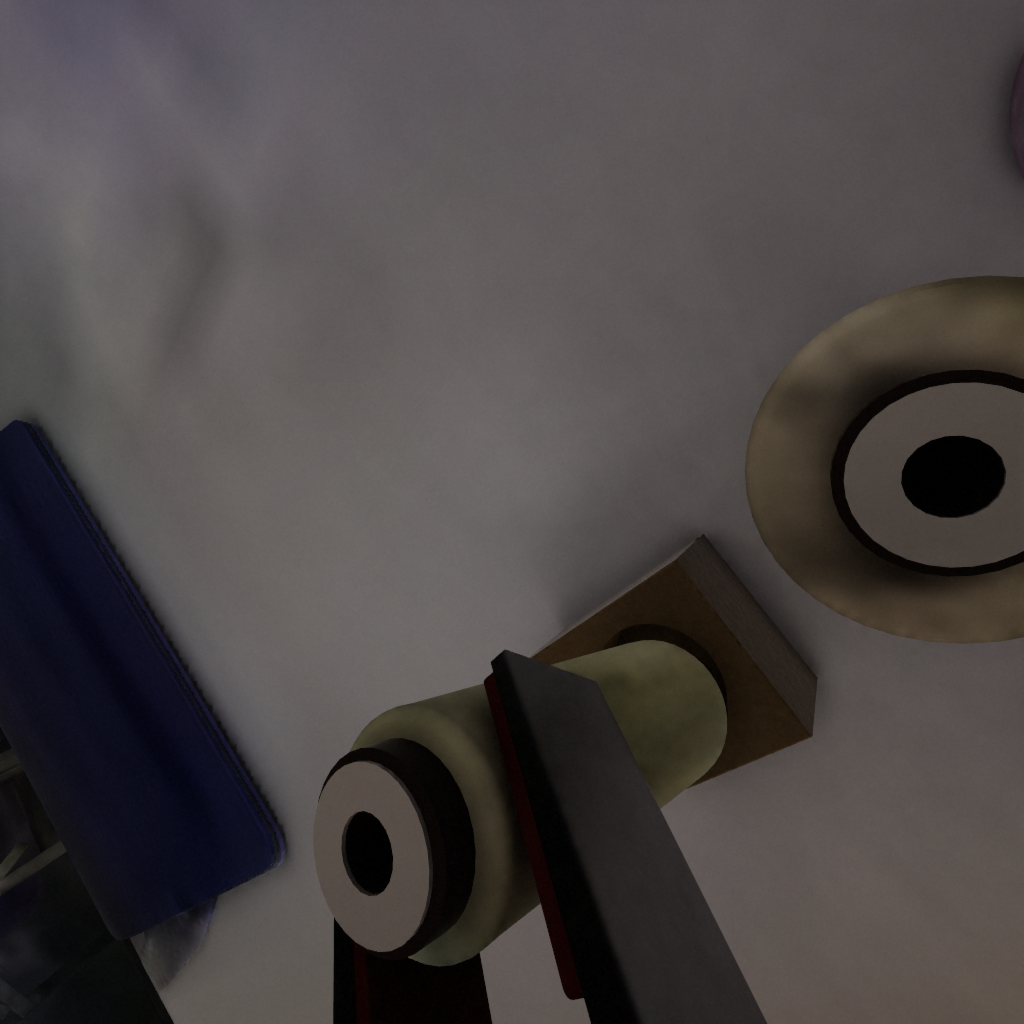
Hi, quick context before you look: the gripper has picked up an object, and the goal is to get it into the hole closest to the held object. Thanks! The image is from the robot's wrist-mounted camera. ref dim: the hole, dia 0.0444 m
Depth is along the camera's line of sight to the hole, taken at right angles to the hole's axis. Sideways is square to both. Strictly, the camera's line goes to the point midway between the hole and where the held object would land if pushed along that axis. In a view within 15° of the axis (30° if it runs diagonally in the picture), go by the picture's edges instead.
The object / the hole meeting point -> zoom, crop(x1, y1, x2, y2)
crop(170, 454, 740, 1024)
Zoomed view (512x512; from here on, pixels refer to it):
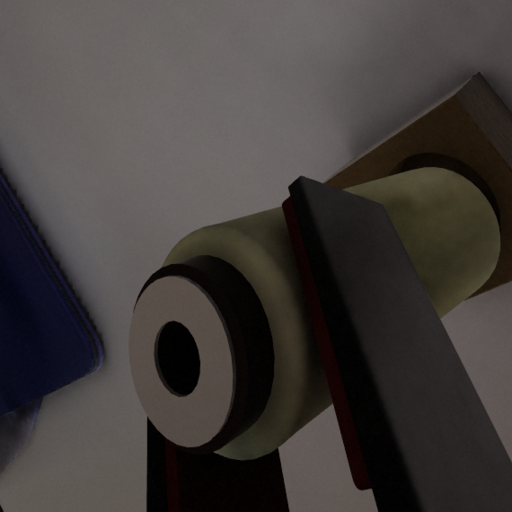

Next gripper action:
Swing the object's rear end 12° right and 12° away from the camera, pivoting on its leading end. Shift the object 5 mm left and 3 mm away from the camera. Then guide it straight in.

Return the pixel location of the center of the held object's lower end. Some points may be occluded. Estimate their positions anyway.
(443, 226)

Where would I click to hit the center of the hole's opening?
(438, 209)

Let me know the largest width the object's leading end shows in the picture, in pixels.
121 px

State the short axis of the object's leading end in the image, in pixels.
102 px

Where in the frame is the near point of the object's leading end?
(474, 182)

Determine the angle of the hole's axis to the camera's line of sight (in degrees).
31°

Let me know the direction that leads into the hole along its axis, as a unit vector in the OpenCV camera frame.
[0.50, -0.16, 0.85]

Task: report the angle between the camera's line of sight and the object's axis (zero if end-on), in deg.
23°

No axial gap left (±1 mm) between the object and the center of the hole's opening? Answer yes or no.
no

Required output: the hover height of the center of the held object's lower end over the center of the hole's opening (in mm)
13 mm

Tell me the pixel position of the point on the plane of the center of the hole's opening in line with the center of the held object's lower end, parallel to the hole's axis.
(453, 210)

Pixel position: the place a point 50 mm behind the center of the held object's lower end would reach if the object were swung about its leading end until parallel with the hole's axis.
(392, 313)

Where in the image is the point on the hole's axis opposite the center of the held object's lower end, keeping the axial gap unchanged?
(427, 225)

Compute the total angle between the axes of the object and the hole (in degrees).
17°
